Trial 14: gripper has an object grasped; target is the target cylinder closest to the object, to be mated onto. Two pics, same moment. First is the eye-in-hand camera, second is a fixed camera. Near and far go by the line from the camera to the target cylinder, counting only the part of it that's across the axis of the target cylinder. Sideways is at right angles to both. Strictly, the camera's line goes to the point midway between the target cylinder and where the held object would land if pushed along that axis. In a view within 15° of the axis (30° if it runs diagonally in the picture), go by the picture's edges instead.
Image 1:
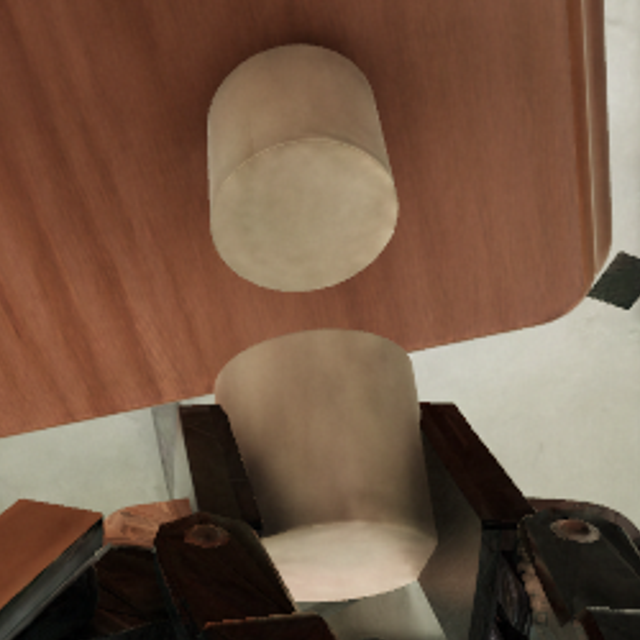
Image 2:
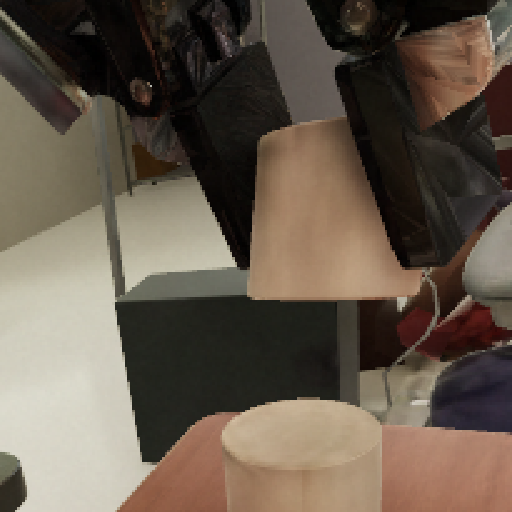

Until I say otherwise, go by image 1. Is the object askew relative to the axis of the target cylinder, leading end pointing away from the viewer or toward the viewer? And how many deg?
Toward, 17°
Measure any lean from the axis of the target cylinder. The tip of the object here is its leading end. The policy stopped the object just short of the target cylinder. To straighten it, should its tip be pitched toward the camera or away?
Its tip should be pitched away from the camera.
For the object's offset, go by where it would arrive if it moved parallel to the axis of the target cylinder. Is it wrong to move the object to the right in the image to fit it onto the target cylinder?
No
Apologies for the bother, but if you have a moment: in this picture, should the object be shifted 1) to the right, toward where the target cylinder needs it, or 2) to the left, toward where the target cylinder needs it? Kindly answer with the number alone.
1
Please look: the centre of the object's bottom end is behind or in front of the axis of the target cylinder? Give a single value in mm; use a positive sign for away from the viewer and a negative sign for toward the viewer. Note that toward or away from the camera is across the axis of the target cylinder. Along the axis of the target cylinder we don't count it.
12.1
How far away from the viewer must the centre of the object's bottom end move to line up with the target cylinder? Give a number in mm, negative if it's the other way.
-12.1
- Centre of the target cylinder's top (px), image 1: x=303, y=220
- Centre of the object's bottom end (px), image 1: x=311, y=380
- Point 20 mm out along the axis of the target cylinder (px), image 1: x=315, y=302
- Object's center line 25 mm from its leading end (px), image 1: x=332, y=537
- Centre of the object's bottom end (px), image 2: x=328, y=295
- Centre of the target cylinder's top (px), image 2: x=297, y=429
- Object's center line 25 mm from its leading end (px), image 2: x=340, y=155
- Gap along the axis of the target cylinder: 23.3 mm
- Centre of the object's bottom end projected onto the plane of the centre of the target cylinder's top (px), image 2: x=332, y=404
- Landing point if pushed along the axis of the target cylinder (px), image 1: x=298, y=283
